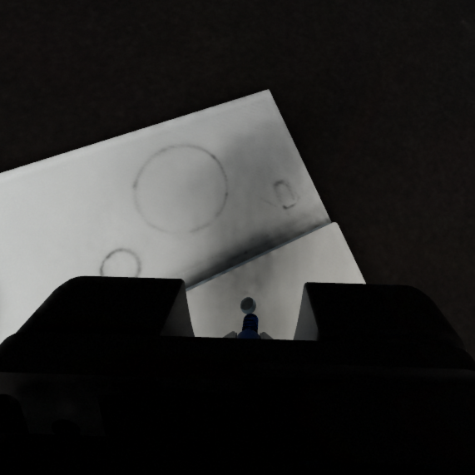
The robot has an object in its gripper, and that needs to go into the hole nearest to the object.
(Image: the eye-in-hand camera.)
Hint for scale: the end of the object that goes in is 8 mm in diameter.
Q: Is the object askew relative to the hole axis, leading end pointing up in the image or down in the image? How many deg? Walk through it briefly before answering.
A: Leading end at (250,320)
10 mm back along its center line: (249,332)
If it were straight, that would be at (253,324)
The difference has a component of 7.4 px down in the image
At about 2.19 px/mm, that's 7.4 / 2.19 = 3.4 mm
Its tail end leans asin(3.4 / 10) = 20° that way, so its leading end points up in the image
Answer: Up, 20°

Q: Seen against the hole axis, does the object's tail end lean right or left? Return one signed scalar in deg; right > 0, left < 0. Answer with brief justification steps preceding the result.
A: Leading end at (250,320)
10 mm back along its center line: (249,332)
If it were straight, that would be at (253,324)
The difference has a component of 3.9 px left
At about 1.94 px/mm, that's 3.9 / 1.94 = 2.0 mm
Its tail end leans asin(2.0 / 10) = 12° that way, so its leading end points right
Answer: -12

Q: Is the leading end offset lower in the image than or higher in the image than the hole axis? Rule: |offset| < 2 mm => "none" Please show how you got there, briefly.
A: Leading end at (250,320), hole at (248,305)
Gap along the axis ≈ 15.2 mm
Pushed straight in, it lands at (247,313)
Its miss has a component of 8.1 px down in the image
Scale that way ≈ 1.85 px/mm
Offset = 8.1 / 1.85 = 4.4 mm
Answer: Lower

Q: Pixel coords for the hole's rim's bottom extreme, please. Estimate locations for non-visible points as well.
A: (248,314)

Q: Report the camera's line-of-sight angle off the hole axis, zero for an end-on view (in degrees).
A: 13°

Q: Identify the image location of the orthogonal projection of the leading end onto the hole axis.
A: (252,311)
